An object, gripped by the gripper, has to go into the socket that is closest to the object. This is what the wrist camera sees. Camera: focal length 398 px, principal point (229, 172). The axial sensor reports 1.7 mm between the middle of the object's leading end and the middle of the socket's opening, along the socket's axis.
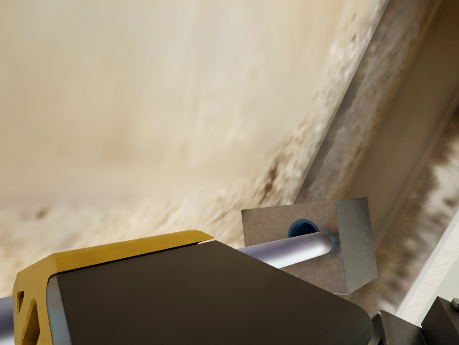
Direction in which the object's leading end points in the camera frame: [0.63, 0.02, 0.78]
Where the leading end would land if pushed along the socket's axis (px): (323, 242)
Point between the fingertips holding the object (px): (40, 298)
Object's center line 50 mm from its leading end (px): (267, 257)
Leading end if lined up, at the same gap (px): (302, 238)
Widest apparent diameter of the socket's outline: 32 px
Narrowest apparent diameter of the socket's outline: 27 px
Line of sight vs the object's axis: 27°
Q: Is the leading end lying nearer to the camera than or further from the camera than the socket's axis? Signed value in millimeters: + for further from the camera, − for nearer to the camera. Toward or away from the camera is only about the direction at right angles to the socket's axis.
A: -9.9
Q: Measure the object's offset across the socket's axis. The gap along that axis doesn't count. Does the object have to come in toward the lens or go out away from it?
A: out
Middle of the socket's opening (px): (304, 237)
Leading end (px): (321, 242)
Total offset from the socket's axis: 10.9 mm
